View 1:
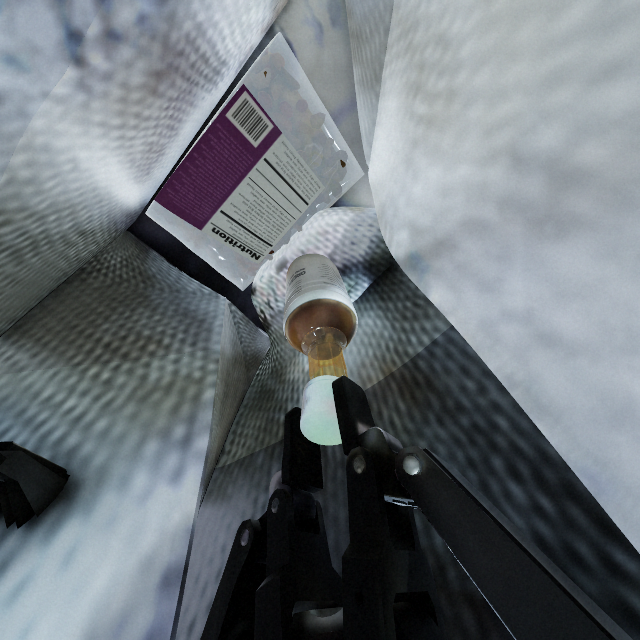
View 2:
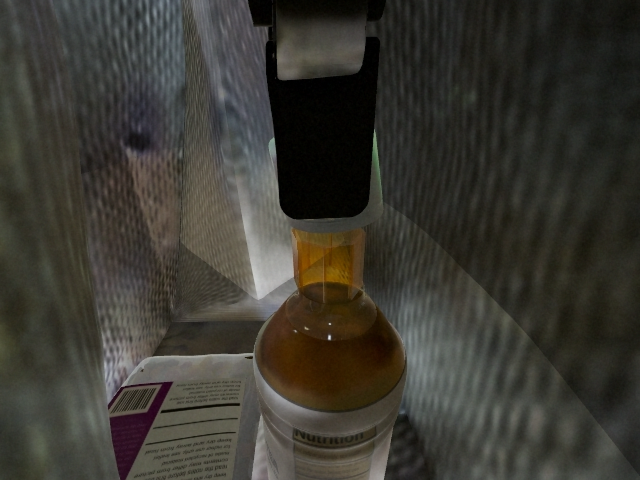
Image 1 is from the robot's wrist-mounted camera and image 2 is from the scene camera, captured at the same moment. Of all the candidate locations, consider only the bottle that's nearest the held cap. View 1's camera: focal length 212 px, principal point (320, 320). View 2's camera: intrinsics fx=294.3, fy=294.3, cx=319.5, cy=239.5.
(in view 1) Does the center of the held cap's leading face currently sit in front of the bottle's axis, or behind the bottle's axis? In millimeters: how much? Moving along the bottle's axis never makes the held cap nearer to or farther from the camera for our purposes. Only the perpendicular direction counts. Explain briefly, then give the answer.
View 1: leading end at (327, 393), bottle at (329, 378)
View 2: leading end at (334, 212), bottle at (327, 230)
Let g be the gap along the axis, d the offset away from view 1's camera, and s the offset to the right in view 1
s ≈ -2.5 mm
In view 1 it looks 8.9 mm out along the axis: 0.78 g + 0.63 d + 0.01 s = 8.9
In view 2 it looks 5.9 mm out along the axis: 0.9 g - 0.22 d + 0.37 s = 5.9
Solving: g = 8.5 mm, d = 3.7 mm
Answer: 3.7 mm behind
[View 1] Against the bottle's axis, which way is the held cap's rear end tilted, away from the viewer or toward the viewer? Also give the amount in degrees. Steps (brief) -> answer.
If it were straight, the held cap would be seen about 55° from end-on
It's seen about 49° from end-on
Its rear end leans 55 - 49 = 6° toward the viewer, so its leading end points away from the viewer
Answer: 6° toward
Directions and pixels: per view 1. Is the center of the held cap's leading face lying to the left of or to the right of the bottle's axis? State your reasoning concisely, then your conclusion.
Leading end at (327, 393), bottle at (329, 378)
Gap along the axis ≈ 8.4 mm
Pushed straight on, it lands at (325, 382)
Its miss has a component of 3.8 px to the left
Scale that way ≈ 1.54 px/mm
Offset = 3.8 / 1.54 = 2.5 mm
Answer: Left
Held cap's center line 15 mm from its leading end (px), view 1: (328, 414)
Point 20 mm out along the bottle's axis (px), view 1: (333, 406)
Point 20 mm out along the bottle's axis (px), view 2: (327, 173)
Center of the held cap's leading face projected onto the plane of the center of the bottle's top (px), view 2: (333, 235)
